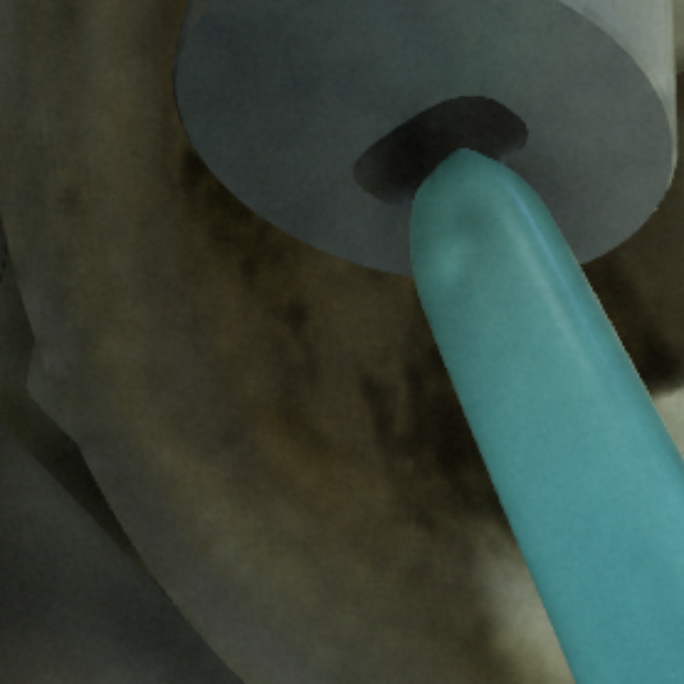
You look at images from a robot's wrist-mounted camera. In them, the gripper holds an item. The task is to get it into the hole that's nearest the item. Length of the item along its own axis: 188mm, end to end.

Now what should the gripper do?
Tilt the item's back end 23 degrees left and 9 degrees away from the camera, pivoting on its leading end. Then guide it straight in.

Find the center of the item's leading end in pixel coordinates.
(444, 173)

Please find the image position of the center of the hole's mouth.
(438, 156)

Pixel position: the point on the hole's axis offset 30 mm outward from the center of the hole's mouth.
(408, 444)

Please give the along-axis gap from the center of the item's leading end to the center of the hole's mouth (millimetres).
2.4 mm

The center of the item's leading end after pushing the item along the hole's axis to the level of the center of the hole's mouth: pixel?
(446, 154)

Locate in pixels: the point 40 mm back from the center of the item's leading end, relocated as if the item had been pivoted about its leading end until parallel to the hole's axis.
(402, 591)

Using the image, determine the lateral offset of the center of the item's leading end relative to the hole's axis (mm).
0.8 mm
